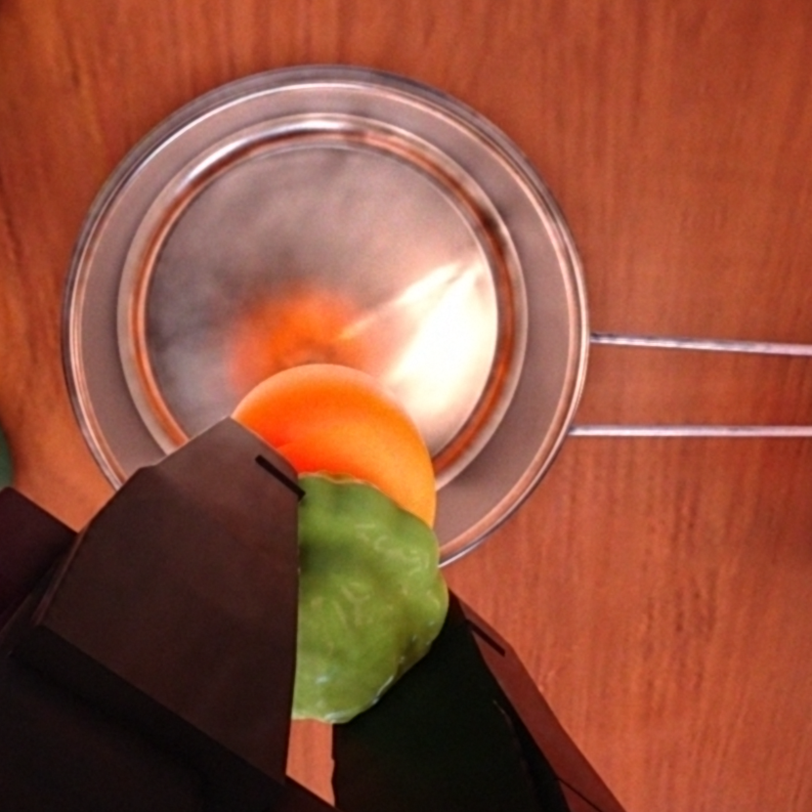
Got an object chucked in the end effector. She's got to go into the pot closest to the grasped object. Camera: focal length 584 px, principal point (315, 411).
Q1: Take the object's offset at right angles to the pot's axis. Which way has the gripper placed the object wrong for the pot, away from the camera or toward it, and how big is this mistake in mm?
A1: Away from the camera, 17.2 mm.
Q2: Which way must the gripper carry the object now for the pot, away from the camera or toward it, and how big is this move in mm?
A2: Toward the camera, 17.2 mm.
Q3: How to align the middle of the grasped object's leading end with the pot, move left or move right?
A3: right
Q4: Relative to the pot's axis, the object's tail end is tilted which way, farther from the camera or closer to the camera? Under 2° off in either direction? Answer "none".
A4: none
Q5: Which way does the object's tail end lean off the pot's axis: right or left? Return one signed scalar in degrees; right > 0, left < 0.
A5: -1
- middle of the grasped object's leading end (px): (321, 461)
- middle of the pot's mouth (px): (327, 368)
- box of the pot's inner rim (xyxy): [74, 85, 576, 581]
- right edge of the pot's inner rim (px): (580, 343)
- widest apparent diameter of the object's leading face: 198 px
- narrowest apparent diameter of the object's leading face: 187 px
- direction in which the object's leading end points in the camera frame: [0.00, -0.31, 0.95]
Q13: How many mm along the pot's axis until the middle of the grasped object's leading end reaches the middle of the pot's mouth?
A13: Unclear when looking along the axis: roughly 0 to 10 mm. A look from the side would settle it.
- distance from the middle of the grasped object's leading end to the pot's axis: 17.4 mm
